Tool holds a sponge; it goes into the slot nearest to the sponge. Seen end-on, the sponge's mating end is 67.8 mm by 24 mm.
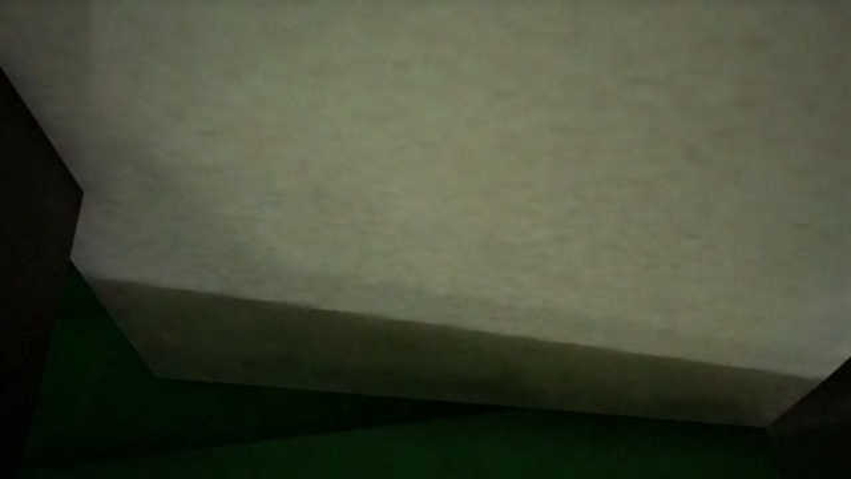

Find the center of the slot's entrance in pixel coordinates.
[259, 340]
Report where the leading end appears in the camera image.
[465, 304]
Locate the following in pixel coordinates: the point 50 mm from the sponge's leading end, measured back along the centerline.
[493, 25]
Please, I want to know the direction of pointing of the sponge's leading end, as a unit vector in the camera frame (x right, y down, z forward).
[0.00, 0.45, 0.90]
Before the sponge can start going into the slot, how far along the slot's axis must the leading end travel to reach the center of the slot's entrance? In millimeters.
12.2 mm
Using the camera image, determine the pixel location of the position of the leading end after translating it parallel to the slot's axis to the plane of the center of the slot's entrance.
[470, 349]
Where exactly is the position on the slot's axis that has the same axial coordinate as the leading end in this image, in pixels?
[236, 296]
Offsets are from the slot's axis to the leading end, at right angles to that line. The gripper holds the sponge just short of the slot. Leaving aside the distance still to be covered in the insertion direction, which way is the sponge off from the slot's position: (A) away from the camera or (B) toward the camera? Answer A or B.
B
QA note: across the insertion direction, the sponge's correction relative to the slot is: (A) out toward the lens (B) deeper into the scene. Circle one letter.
B
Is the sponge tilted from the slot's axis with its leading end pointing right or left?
left
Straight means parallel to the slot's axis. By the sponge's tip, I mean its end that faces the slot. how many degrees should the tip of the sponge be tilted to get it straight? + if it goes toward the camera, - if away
+6°
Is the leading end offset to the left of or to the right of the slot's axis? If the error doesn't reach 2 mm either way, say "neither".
right
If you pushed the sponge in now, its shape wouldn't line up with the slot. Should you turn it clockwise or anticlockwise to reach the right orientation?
Turn it anticlockwise.
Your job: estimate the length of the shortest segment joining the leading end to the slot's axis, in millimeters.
27.3 mm
